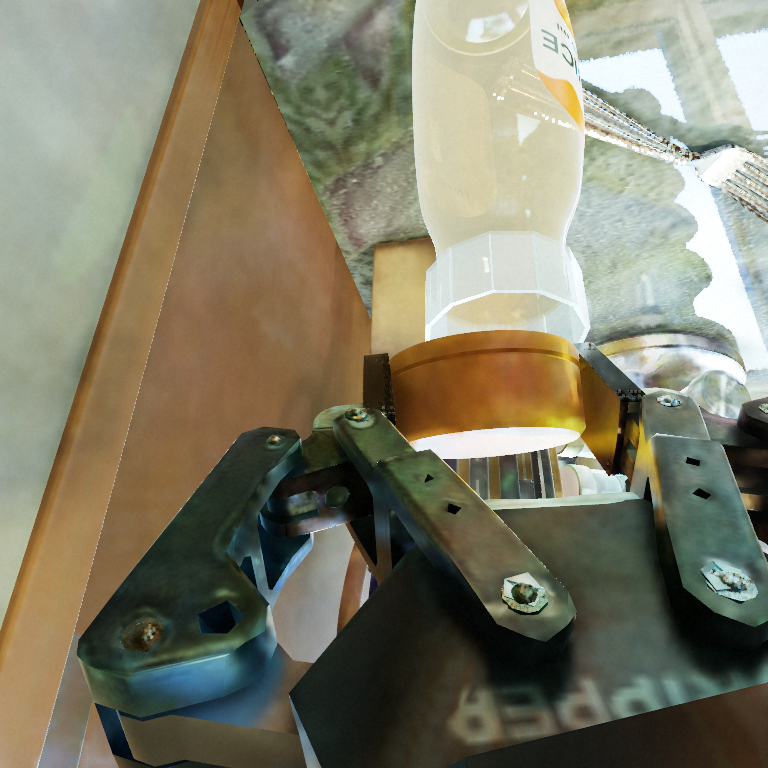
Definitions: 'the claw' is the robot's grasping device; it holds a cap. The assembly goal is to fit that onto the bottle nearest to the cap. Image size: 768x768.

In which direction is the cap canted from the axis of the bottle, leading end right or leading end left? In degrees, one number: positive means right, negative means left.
-2
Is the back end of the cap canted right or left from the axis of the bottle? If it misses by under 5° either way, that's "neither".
neither
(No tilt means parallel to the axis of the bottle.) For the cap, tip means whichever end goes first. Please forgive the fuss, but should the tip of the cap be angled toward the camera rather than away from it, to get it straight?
No
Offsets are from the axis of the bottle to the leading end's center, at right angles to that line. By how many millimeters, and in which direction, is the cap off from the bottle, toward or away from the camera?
3.8 mm toward the camera
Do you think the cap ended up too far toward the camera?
Yes
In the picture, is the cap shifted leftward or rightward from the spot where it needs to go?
It's shifted leftward.
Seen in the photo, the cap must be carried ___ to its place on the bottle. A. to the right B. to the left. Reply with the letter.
A
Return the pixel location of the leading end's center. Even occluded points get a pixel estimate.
(478, 362)
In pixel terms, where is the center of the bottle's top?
(504, 339)
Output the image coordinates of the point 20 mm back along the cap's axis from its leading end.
(485, 432)
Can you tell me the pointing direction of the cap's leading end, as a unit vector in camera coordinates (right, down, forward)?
[-0.05, -0.96, 0.28]
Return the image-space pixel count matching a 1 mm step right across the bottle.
3.5
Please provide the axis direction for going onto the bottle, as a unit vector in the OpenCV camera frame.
[0.03, -0.88, 0.47]
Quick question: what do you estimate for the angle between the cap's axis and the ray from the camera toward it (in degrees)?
73°
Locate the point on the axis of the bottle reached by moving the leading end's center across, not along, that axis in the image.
(506, 367)
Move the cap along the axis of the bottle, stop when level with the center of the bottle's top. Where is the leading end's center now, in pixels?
(476, 334)
